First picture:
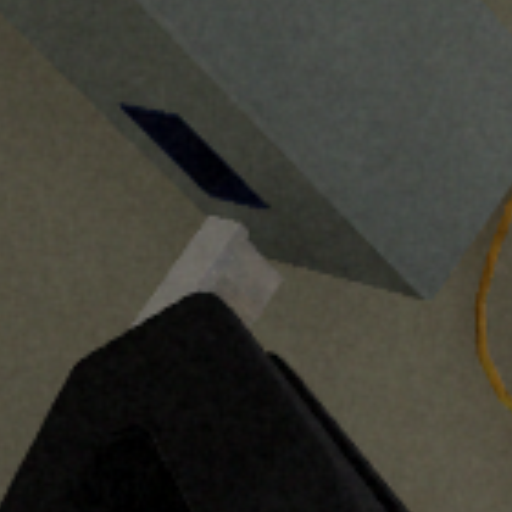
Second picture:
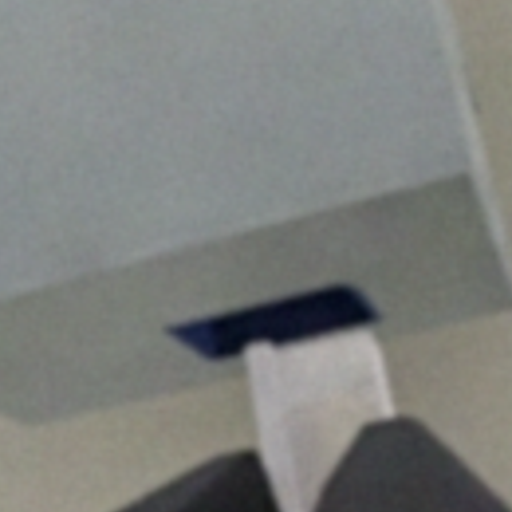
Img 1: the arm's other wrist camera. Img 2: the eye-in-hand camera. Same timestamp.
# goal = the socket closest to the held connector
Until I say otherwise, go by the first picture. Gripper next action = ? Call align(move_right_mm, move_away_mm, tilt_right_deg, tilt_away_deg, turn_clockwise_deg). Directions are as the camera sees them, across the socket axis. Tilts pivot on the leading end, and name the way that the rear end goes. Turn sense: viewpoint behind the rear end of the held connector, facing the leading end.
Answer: align(-8.4, 5.8, -1, 1, -3)
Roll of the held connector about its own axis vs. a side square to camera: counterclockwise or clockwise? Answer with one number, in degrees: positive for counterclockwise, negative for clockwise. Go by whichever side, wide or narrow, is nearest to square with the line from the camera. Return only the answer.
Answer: -35
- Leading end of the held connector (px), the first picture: (250, 243)
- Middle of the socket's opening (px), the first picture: (194, 157)
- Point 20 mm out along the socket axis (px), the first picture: (60, 337)
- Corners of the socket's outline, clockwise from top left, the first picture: (121, 107), (179, 118), (268, 207), (208, 193)
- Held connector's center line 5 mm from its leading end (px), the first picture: (218, 290)
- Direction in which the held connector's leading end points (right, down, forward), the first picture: [0.54, -0.78, 0.32]
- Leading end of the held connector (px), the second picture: (312, 342)
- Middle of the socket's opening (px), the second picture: (277, 324)
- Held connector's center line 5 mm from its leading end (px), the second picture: (326, 419)
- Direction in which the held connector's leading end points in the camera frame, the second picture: [-0.17, -0.93, 0.32]
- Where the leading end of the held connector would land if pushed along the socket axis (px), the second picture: (299, 271)
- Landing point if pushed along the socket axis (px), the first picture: (282, 200)
